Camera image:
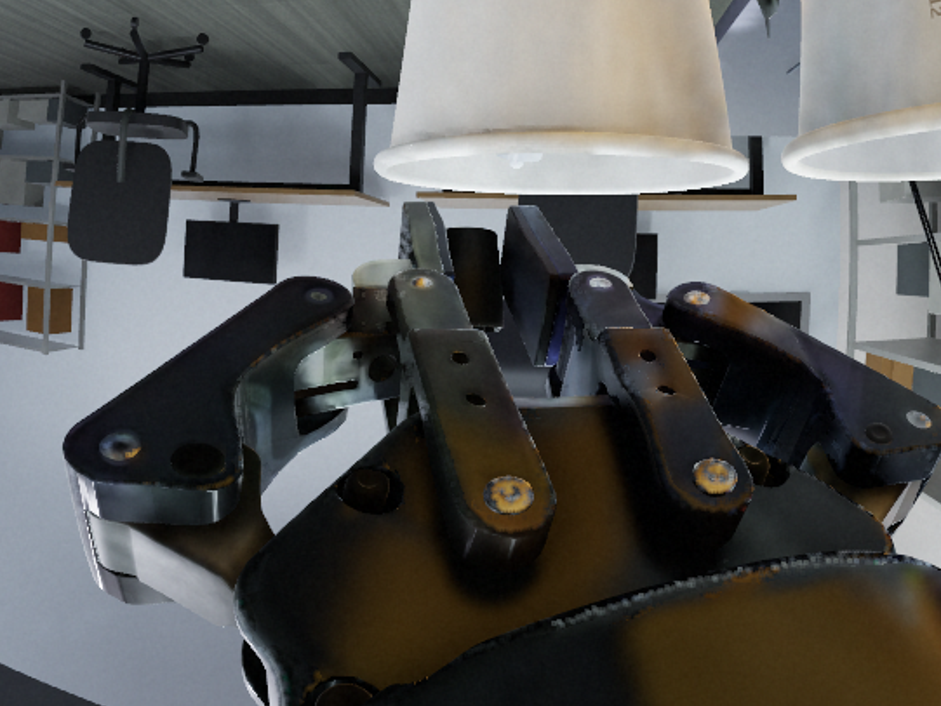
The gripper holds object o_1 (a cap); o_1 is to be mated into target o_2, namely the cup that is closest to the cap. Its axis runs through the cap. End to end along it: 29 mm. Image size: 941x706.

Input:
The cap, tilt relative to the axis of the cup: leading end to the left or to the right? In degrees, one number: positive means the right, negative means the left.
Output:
-3

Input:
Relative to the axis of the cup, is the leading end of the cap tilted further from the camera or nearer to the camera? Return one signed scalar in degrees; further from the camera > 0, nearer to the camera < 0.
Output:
12

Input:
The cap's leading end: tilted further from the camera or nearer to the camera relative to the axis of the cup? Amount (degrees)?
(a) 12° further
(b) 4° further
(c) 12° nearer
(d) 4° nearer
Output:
a

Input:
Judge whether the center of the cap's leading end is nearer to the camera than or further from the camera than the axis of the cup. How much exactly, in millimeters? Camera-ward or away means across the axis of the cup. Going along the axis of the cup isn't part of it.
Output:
Hard to tell from this view: probably between 6.0 mm nearer and 8.0 mm further. I'd look again from closer, or from another side.
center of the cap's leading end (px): (464, 233)
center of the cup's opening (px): (561, 178)
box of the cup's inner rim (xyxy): [387, 153, 734, 193]
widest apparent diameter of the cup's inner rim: 347 px
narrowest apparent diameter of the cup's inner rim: 39 px
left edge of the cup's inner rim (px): (385, 175)
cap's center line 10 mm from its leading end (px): (465, 274)

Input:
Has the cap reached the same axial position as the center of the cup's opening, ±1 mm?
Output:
no
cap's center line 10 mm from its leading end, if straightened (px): (463, 274)
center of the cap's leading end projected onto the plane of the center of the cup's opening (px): (466, 179)
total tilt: 12°
